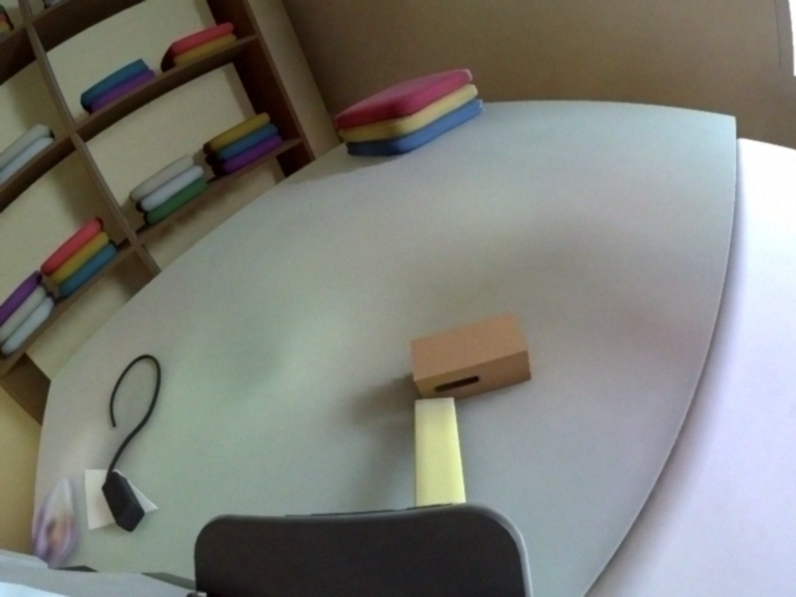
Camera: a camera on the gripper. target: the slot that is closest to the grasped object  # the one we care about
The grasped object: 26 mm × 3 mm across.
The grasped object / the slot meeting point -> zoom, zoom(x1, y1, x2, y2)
zoom(350, 340, 540, 530)
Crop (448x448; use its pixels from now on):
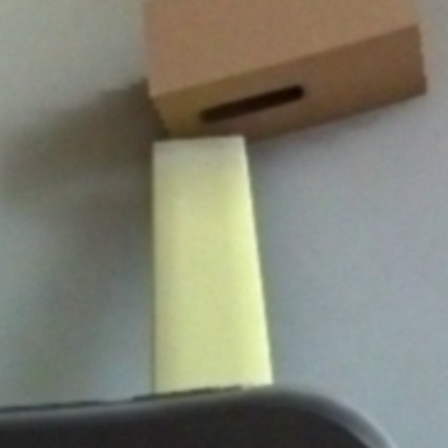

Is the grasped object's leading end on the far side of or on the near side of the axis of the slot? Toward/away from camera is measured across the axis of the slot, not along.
far side

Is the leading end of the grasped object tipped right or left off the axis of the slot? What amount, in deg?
right, 1.6 deg

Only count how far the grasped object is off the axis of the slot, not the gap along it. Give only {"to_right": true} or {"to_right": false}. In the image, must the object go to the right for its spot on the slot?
{"to_right": true}

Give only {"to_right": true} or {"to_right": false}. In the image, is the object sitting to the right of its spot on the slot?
{"to_right": false}

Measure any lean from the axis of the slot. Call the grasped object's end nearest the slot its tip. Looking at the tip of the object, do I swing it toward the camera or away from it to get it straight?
Toward

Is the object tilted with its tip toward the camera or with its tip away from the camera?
It's tilted 11.9° with its tip away from the camera.

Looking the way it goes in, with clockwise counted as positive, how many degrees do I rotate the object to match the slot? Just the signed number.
-13.1

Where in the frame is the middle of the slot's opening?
(251, 104)

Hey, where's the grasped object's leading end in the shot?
(197, 142)

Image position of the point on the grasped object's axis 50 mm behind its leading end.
(205, 278)

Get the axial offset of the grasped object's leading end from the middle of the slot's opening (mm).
3.9 mm

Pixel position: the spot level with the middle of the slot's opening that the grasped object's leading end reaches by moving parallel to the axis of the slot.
(196, 132)

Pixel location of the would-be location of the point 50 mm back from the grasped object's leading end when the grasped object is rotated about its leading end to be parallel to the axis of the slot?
(216, 299)

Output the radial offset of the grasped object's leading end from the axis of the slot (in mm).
18.8 mm
